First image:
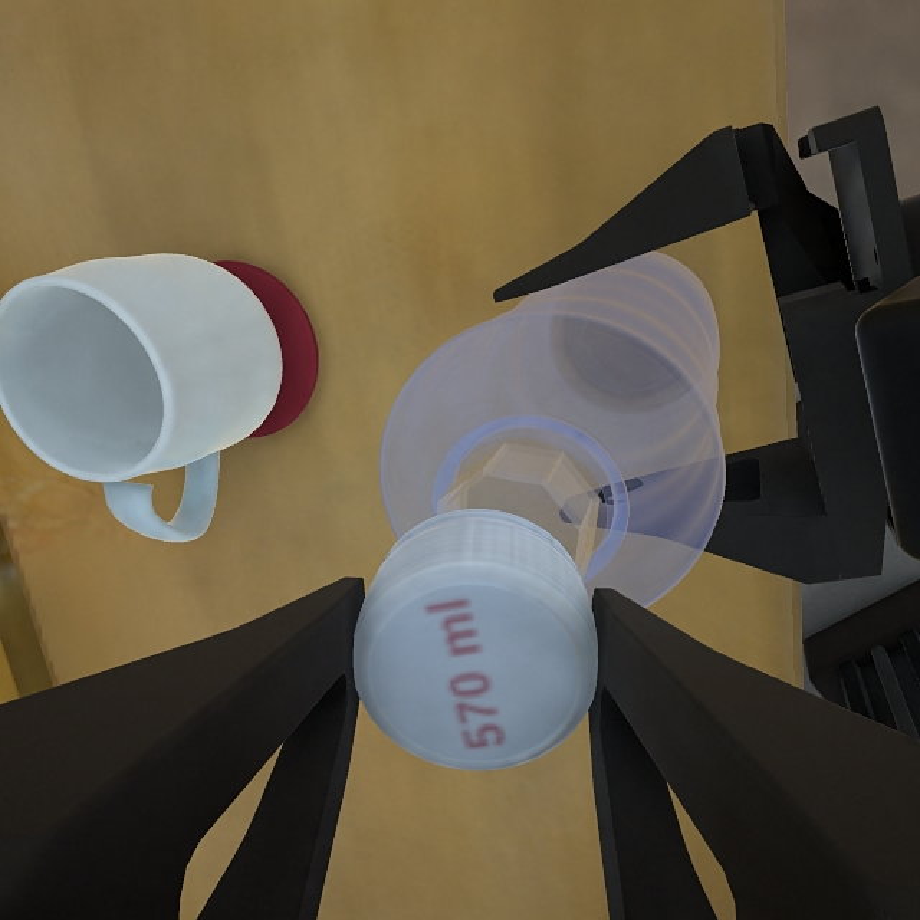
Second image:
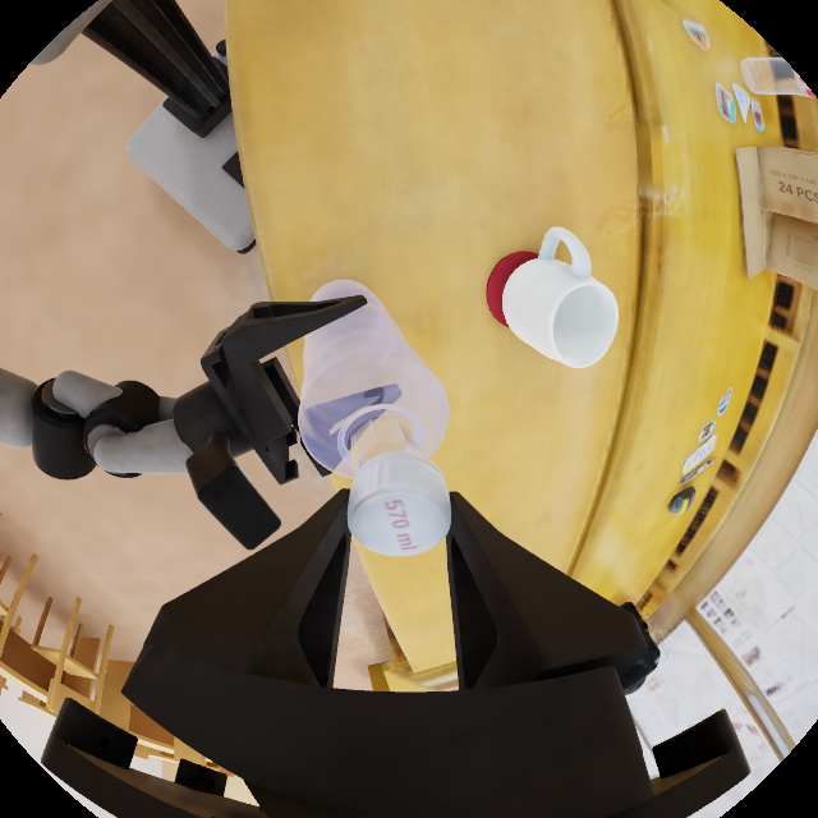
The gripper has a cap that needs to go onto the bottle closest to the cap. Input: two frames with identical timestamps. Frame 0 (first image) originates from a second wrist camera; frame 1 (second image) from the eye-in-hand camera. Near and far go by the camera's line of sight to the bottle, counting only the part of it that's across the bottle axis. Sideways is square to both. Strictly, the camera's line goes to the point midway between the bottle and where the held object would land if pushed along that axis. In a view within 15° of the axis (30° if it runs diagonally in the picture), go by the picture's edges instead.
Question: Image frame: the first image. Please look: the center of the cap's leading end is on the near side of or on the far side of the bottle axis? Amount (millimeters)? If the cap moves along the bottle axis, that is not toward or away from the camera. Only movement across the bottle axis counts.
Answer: 3 mm to the far side
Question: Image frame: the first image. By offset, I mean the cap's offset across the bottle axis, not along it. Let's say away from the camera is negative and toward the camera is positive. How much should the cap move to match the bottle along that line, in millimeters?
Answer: +3 mm
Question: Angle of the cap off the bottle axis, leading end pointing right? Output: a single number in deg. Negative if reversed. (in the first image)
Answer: -13
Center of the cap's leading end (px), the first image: [478, 603]
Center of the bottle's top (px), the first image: [507, 544]
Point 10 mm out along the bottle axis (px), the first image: [492, 570]
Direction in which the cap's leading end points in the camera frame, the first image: [0.06, -0.35, 0.94]
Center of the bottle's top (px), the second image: [388, 467]
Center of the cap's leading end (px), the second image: [399, 487]
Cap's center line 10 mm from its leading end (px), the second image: [399, 507]
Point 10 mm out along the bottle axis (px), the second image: [394, 484]
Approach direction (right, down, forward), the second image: [-0.24, -0.49, 0.84]
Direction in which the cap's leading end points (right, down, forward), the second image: [-0.01, -0.48, 0.88]
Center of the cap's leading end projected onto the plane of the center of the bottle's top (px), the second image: [390, 460]
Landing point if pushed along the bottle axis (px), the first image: [503, 560]
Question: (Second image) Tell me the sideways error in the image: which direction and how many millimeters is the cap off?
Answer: Right, 1 mm
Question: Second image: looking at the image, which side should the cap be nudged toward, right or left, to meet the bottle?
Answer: left
